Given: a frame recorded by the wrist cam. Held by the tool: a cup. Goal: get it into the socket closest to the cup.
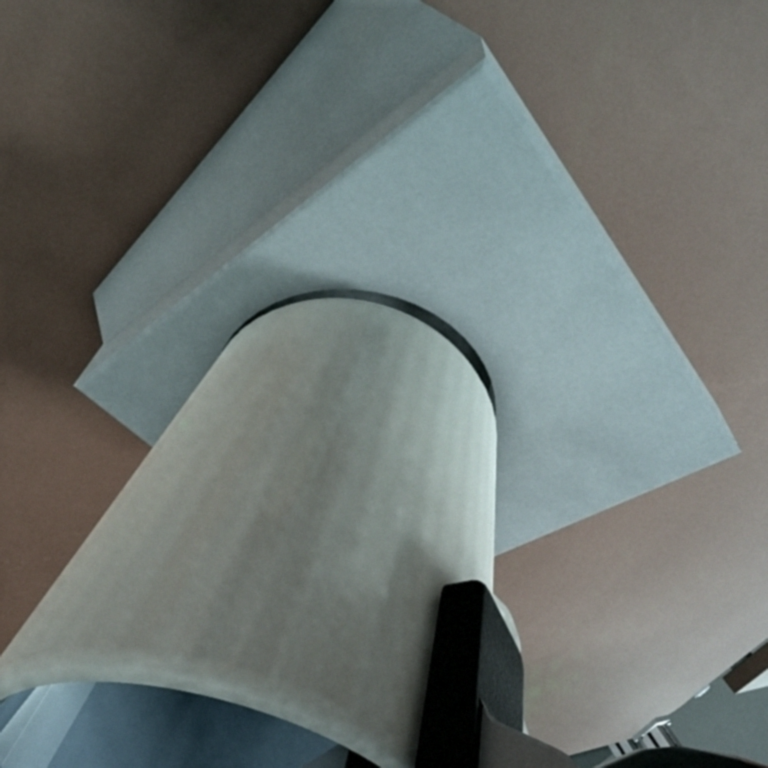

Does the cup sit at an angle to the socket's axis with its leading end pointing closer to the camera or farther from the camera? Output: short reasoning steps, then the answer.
If it were straight, the cup would be seen about 41° from end-on
It's seen about 40° from end-on
Its tail end leans 41 - 40 = 1° closer to the camera, so its leading end points farther from the camera
Answer: Farther
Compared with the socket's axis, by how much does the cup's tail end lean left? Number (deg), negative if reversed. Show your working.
Leading end at (352, 421)
50 mm back along its center line: (305, 560)
If it were straight, that would be at (328, 569)
The difference has a component of 24.0 px left
At about 4.61 px/mm, that's 24.0 / 4.61 = 5.2 mm
Its tail end leans asin(5.2 / 50) = 6° that way, so its leading end points right
Answer: 6
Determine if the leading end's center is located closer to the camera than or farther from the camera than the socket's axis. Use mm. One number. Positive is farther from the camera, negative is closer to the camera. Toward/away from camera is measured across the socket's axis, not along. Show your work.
Leading end at (352, 421), socket at (352, 413)
Gap along the axis ≈ 4.3 mm
Pushed straight in, it lands at (354, 411)
Its miss has a component of 2.8 px closer to the camera
Scale that way ≈ 2.71 px/mm
Offset = 2.8 / 2.71 = 1.0 mm
Answer: -1.0
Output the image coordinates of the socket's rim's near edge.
(372, 291)
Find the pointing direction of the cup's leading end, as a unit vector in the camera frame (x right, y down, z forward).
[0.17, -0.56, 0.81]
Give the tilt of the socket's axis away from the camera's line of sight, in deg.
40
